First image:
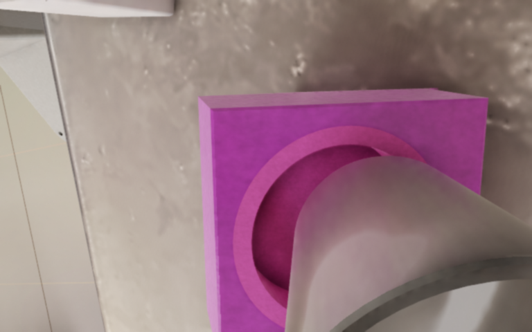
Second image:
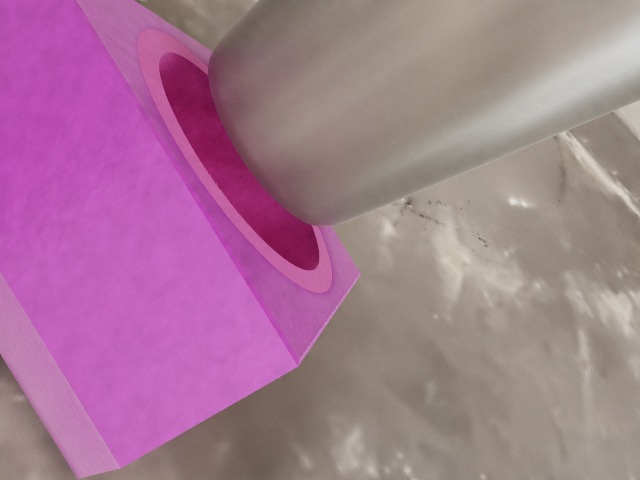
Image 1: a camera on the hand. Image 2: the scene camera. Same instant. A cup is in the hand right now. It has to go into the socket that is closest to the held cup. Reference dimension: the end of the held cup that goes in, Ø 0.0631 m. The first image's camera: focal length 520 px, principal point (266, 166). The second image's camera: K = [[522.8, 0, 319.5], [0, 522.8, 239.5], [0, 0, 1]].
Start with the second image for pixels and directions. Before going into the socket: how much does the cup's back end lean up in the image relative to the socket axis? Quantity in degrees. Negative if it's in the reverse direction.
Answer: -1.1
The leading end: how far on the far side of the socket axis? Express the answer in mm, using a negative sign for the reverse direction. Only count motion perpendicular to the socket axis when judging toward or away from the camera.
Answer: +10.2
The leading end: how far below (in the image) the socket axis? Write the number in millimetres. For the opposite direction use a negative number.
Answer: -0.8
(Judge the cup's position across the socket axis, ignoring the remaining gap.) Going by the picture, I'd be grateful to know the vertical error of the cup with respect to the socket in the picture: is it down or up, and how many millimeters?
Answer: Up, 0.8 mm
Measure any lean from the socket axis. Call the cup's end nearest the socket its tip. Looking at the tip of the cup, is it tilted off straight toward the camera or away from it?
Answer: Away
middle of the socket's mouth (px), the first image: (343, 236)
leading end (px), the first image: (379, 234)
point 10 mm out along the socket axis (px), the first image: (353, 246)
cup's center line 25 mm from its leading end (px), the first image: (396, 269)
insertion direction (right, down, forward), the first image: [-0.22, -0.22, 0.95]
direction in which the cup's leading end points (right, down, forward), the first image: [0.00, -0.29, 0.96]
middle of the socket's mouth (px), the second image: (248, 162)
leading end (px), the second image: (279, 137)
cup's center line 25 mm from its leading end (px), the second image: (351, 89)
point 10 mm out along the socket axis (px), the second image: (279, 141)
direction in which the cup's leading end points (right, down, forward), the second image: [-0.80, 0.43, 0.42]
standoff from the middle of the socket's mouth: 8.8 mm
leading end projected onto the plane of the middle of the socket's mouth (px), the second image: (254, 155)
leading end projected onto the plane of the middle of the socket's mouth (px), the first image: (368, 226)
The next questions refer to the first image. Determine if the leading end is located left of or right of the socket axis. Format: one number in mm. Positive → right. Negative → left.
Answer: +9.8
